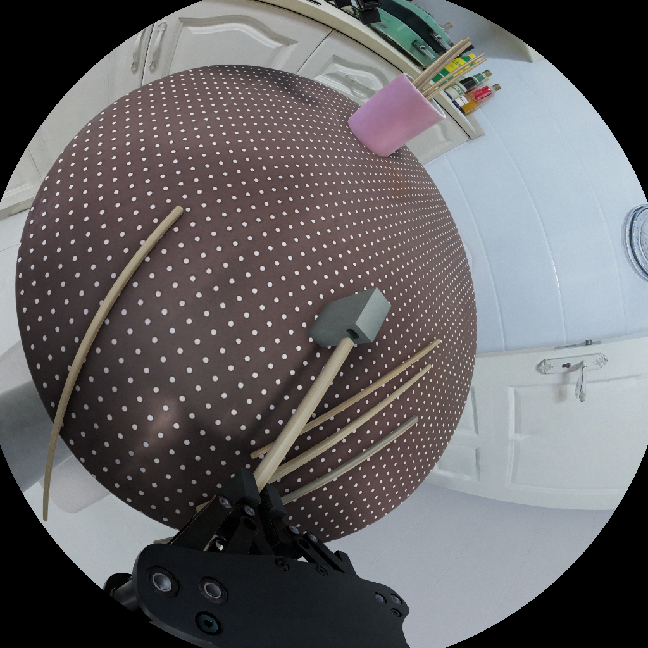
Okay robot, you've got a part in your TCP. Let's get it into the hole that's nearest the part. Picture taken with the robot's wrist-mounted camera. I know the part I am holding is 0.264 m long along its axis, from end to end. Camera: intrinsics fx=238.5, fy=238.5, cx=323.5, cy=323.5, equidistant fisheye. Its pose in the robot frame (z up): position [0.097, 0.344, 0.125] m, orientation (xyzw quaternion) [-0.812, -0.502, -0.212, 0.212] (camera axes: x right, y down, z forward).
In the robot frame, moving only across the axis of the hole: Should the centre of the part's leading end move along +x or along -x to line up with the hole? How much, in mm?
+x, 1.1 mm
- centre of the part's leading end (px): (348,340)

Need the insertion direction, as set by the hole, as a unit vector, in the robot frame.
[-0.40, 0.92, 0.00]

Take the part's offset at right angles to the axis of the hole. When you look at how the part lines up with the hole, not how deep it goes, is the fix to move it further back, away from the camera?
Yes

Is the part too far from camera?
No
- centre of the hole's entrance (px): (351,333)

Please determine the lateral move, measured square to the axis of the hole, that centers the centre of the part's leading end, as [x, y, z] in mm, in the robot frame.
[1.1, 0.5, -3.0]
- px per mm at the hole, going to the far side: 0.8
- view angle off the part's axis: 56 deg
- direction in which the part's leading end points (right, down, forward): [0.49, -0.67, 0.56]
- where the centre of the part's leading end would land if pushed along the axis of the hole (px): (353,331)

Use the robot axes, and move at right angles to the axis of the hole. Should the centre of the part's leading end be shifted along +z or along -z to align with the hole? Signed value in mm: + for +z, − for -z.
-3.0

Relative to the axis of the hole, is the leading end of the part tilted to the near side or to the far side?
far side

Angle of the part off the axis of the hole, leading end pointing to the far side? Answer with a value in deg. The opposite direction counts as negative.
+7
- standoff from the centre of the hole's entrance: 6.3 mm
